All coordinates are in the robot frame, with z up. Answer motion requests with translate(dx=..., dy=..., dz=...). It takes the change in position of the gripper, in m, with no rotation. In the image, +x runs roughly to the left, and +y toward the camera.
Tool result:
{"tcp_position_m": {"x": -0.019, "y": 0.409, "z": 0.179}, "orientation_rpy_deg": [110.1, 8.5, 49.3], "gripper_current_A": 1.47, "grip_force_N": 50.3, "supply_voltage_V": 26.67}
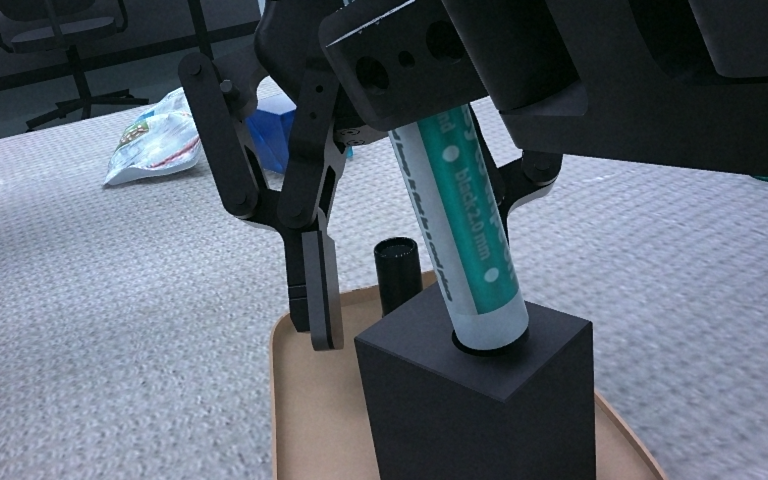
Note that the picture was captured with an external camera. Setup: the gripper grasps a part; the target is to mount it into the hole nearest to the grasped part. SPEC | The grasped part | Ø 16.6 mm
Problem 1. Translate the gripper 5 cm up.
translate(dx=0.000, dy=0.000, dz=0.050)

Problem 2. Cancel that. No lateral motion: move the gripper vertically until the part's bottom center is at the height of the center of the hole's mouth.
translate(dx=0.000, dy=0.000, dz=-0.005)
